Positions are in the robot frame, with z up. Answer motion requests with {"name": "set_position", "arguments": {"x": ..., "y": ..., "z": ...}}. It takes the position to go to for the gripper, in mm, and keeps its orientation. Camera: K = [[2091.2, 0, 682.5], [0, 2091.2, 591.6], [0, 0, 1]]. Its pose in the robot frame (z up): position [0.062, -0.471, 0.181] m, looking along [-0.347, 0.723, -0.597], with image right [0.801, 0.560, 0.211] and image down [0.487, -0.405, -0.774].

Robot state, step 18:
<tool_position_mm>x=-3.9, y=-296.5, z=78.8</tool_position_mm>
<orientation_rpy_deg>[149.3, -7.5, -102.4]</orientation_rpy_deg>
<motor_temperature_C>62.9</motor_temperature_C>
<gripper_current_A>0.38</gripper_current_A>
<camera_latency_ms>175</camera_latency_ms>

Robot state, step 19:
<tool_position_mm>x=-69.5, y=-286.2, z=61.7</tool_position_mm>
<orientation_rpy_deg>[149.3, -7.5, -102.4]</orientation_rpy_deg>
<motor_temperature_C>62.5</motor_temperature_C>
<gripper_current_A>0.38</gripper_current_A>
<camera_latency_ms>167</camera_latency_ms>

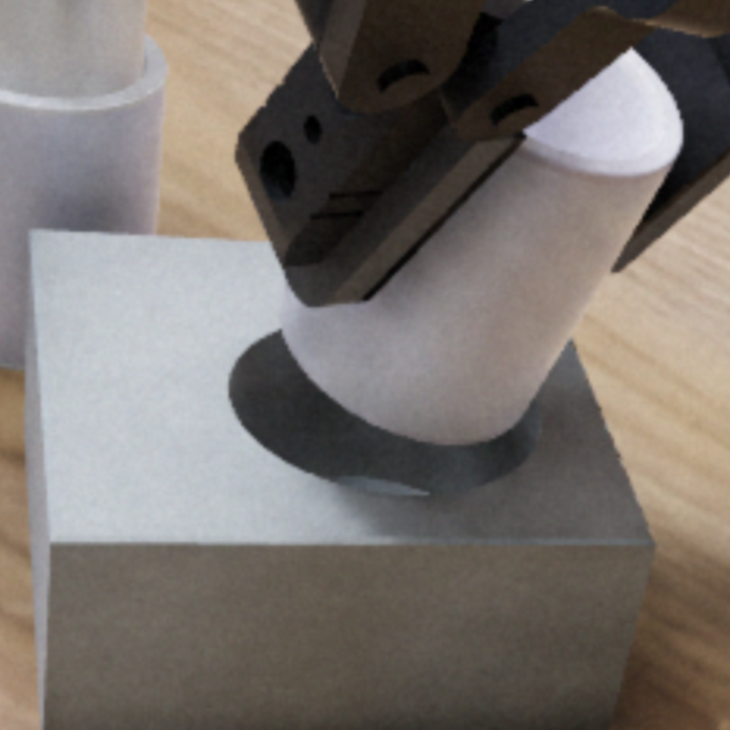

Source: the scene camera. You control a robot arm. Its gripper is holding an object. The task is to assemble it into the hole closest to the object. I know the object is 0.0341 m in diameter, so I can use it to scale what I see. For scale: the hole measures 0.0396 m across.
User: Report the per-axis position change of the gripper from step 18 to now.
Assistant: x=-65.6, y=10.3, z=-17.1
